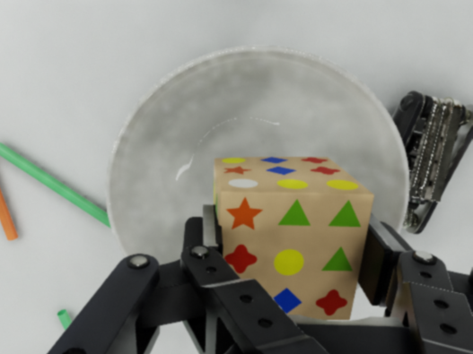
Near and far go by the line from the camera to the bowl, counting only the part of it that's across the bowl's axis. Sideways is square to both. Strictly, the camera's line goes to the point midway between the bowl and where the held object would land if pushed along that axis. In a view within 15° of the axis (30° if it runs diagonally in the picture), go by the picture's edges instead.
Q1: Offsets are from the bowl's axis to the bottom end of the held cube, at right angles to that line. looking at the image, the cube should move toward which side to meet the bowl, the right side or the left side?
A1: the left side
